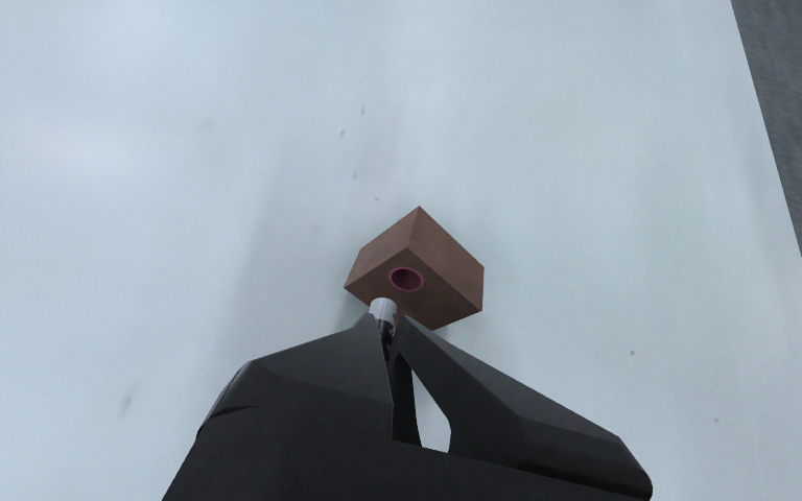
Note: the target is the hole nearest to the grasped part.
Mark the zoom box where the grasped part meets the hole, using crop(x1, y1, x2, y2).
crop(340, 240, 450, 350)
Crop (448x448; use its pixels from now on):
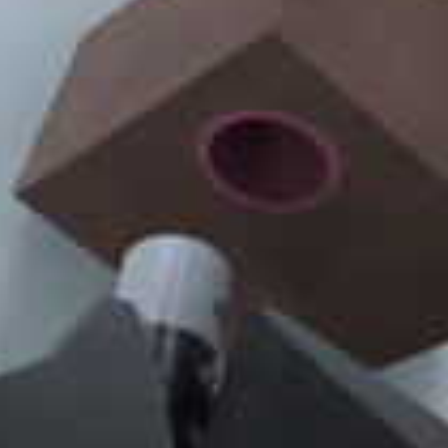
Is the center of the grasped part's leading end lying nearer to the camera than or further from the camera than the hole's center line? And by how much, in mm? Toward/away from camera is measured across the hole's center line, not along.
Further, 2.4 mm
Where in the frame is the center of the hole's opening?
(268, 161)
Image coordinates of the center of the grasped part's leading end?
(179, 261)
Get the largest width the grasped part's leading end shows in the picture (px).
108 px
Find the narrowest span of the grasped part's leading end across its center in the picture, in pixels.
65 px
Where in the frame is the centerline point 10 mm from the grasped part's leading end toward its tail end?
(163, 350)
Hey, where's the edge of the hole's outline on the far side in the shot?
(256, 199)
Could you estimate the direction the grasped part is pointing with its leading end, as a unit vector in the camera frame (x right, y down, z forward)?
[0.11, -0.69, 0.72]
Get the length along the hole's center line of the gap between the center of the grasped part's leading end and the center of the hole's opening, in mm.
13.1 mm
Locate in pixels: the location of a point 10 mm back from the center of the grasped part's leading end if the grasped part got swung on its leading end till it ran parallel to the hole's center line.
(152, 347)
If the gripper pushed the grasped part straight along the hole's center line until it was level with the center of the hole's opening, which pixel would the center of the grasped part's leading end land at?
(211, 161)
